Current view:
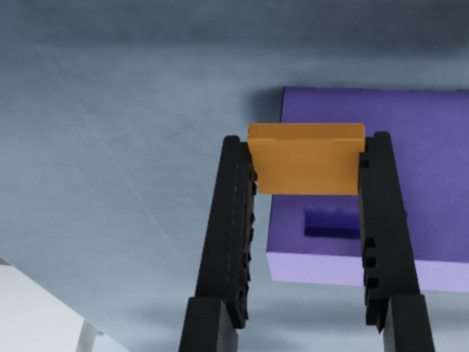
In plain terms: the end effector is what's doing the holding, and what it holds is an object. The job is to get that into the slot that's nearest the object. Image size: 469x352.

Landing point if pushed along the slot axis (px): [312, 226]
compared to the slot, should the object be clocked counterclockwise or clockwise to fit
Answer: clockwise
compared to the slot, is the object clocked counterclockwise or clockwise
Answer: counterclockwise
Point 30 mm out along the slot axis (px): [358, 176]
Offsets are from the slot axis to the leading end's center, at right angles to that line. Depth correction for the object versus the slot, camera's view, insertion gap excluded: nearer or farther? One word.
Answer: farther
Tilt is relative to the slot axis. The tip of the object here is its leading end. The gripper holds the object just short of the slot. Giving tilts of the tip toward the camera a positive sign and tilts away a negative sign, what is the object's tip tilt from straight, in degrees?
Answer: +2°
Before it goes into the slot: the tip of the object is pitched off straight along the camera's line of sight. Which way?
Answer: Toward the lens
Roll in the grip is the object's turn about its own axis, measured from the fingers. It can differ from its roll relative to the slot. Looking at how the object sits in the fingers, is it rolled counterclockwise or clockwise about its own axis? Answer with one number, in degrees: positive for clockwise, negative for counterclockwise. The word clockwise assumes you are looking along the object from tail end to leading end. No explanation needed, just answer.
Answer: 2
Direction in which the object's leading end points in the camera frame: [0.06, 0.64, 0.77]
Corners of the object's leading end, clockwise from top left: [260, 179], [361, 179], [361, 195], [259, 194]
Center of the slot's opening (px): [354, 223]
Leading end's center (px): [310, 187]
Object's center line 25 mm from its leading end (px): [306, 134]
